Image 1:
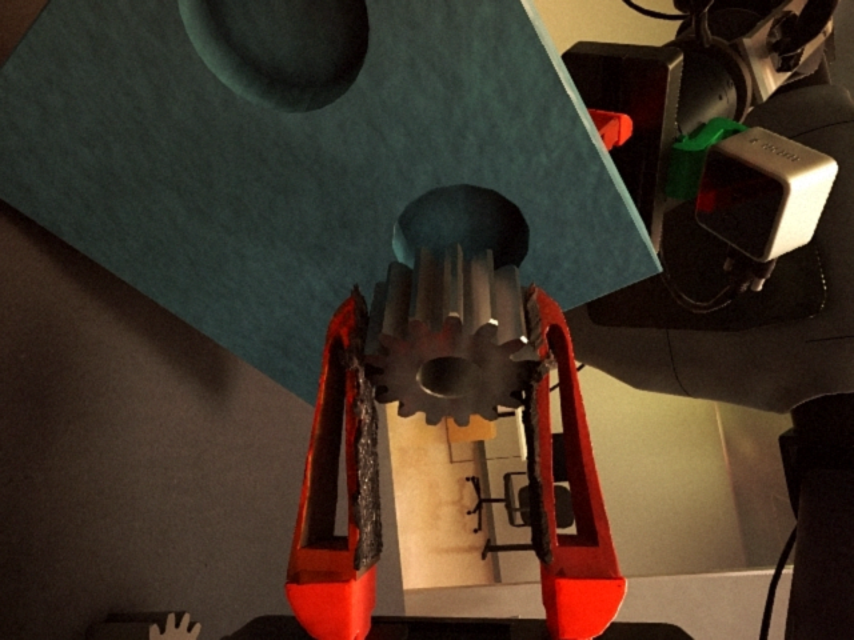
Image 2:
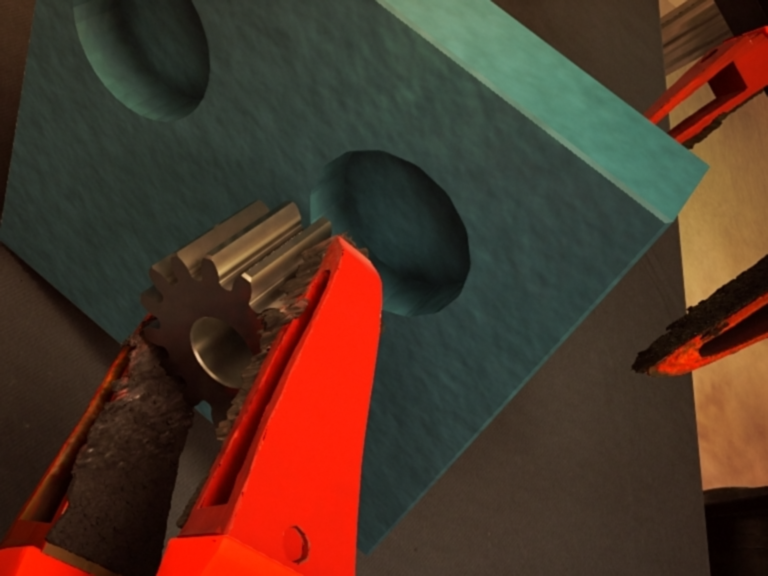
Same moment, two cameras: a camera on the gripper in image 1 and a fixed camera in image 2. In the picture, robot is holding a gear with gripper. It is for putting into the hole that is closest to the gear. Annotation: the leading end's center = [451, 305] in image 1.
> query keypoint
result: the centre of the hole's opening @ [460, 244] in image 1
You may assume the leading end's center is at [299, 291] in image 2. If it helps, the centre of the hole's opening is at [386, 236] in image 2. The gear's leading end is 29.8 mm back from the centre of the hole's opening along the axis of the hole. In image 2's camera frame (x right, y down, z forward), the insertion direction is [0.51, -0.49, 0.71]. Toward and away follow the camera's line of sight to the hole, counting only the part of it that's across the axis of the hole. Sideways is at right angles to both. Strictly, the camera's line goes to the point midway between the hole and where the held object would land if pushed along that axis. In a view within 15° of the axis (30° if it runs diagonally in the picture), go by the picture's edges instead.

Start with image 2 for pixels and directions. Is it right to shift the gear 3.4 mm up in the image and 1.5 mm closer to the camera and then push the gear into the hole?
Not yet. That move goes the wrong way. Shift the gear 3.4 mm down in the image and 1.5 mm closer to the camera. Then slide it straight in.
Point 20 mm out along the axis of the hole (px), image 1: [460, 287]
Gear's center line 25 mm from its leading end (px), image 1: [449, 377]
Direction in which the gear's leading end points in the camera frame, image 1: [0.04, -0.71, 0.71]
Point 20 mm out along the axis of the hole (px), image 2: [339, 278]
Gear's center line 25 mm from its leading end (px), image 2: [223, 352]
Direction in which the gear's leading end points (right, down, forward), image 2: [0.52, -0.46, 0.72]
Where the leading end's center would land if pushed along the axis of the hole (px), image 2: [373, 228]
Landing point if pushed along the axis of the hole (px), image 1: [452, 237]
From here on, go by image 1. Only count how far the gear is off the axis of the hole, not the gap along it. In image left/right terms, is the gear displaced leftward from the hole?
Yes
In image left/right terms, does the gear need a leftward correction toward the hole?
No
